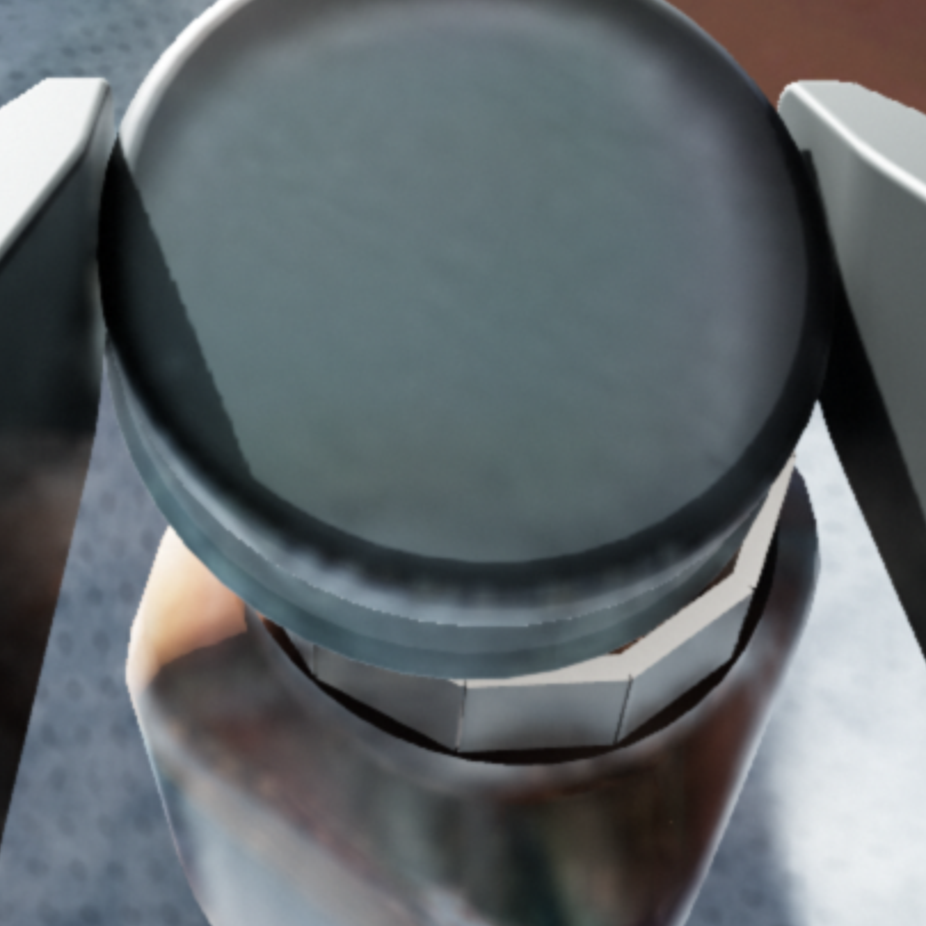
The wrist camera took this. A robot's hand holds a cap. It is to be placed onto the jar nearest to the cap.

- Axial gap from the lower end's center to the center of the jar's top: 6.6 mm
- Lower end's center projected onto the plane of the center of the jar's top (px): (439, 374)
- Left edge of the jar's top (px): (225, 360)
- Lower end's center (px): (443, 315)
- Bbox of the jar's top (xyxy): [225, 175, 790, 690]
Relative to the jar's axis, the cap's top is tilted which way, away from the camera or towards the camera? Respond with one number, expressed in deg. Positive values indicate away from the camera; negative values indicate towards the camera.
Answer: -8
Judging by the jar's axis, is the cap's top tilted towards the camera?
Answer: Yes
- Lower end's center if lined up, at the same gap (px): (509, 341)
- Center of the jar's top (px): (502, 400)
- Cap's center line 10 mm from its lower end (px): (458, 239)
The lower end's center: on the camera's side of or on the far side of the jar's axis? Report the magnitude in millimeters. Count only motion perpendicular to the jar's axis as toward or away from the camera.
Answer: Far side, 1.2 mm
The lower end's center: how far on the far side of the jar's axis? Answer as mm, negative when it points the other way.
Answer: 1.2
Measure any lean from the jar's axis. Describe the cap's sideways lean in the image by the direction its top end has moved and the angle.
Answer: Right, 3°
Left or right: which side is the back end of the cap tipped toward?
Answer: Right
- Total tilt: 9°
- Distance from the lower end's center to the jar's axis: 4.3 mm
